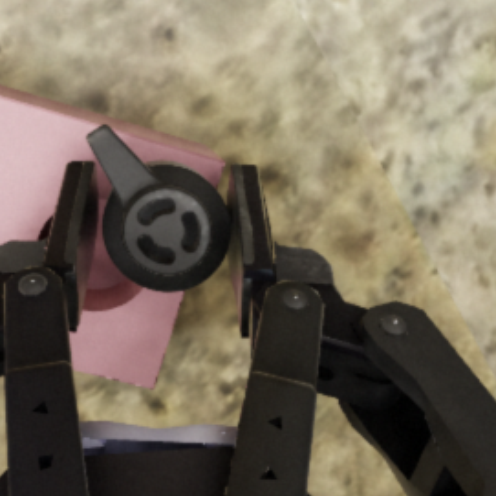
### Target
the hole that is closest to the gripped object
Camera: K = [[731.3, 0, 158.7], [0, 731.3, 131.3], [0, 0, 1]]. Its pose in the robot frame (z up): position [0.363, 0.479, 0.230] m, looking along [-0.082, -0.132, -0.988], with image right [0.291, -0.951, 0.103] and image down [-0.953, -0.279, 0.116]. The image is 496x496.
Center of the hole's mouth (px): (95, 254)
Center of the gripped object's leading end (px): (163, 216)
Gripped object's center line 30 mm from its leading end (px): (169, 229)
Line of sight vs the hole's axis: 16°
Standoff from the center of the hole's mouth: 3 mm
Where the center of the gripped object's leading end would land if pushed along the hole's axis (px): (162, 213)
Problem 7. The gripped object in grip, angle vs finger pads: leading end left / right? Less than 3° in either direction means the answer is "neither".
neither
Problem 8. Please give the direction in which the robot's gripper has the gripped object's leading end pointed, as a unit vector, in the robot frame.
[-0.11, -0.10, -0.99]
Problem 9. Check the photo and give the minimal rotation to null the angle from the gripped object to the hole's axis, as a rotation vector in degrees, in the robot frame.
[6, -6, 0]
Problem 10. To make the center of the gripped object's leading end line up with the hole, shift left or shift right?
Left
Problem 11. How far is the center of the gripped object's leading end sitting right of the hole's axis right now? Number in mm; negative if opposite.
20
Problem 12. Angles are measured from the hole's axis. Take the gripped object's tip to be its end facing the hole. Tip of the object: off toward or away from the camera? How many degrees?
Away, 8°
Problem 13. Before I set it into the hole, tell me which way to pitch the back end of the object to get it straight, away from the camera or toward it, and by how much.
Away from the camera by 8°
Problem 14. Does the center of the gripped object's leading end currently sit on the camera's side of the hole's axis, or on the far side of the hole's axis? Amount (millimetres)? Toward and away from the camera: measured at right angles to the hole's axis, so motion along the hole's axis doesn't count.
Camera's side, 7 mm
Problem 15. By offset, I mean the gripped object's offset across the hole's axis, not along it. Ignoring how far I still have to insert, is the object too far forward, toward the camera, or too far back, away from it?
It's too far forward.
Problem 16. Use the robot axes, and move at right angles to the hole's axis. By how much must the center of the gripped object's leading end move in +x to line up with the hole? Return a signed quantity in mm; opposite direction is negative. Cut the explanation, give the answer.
-16
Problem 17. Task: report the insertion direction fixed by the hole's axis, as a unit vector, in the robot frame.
[0.00, 0.00, -1.00]
